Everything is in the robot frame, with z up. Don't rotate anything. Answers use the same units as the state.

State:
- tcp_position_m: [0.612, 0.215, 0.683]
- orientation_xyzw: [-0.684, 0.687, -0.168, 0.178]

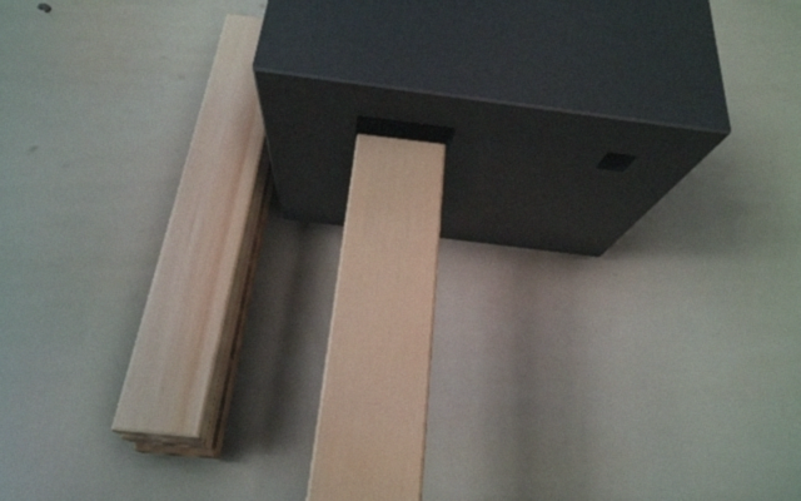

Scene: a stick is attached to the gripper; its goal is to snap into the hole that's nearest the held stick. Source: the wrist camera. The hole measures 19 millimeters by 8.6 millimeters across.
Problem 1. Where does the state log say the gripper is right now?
[0.612, 0.215, 0.683]
